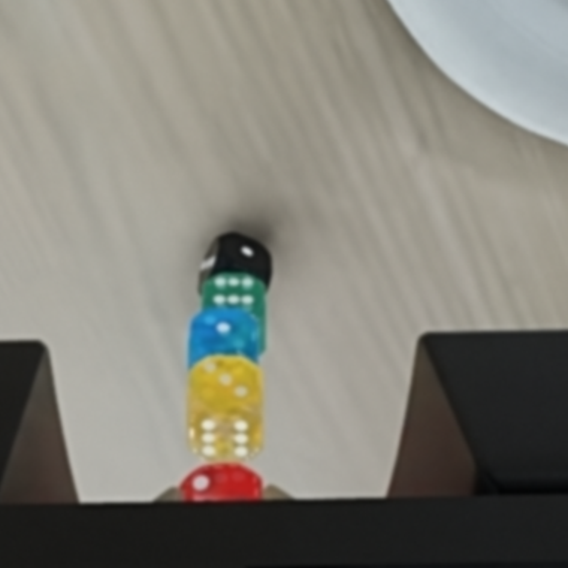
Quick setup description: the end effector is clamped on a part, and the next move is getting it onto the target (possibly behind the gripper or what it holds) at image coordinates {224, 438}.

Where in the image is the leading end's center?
(222, 489)
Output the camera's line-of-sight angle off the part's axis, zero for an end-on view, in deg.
50.8
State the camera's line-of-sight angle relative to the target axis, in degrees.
46.1
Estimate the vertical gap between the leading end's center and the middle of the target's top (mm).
10.2
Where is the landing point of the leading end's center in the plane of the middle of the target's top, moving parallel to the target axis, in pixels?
(224, 441)
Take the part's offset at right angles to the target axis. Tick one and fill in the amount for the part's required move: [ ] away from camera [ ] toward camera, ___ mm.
Toward camera, 0.7 mm
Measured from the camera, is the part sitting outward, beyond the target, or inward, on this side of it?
Outward
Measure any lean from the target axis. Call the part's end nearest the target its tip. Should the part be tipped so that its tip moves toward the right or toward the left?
Its tip should move toward the right.
